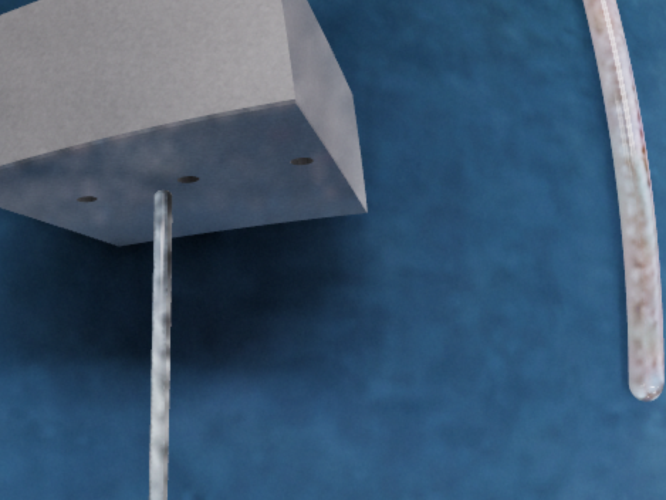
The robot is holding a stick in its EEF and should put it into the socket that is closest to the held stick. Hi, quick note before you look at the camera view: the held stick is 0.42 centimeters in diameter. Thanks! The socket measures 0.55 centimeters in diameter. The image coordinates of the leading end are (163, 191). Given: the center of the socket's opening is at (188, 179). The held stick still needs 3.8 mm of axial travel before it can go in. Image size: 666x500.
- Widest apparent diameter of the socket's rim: 22 px
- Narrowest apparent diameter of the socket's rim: 7 px
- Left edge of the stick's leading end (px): (154, 191)
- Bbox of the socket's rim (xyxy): [177, 176, 199, 182]
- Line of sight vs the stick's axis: 70°
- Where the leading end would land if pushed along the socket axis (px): (162, 176)
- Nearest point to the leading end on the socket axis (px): (189, 194)
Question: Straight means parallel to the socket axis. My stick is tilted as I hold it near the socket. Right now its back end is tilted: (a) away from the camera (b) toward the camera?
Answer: b
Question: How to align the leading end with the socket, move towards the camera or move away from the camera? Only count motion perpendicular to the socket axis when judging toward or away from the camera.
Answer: Away
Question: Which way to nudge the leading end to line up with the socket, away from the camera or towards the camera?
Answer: Away
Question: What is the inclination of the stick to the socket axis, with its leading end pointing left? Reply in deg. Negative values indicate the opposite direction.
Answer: -4
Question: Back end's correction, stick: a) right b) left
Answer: a
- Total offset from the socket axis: 7.1 mm
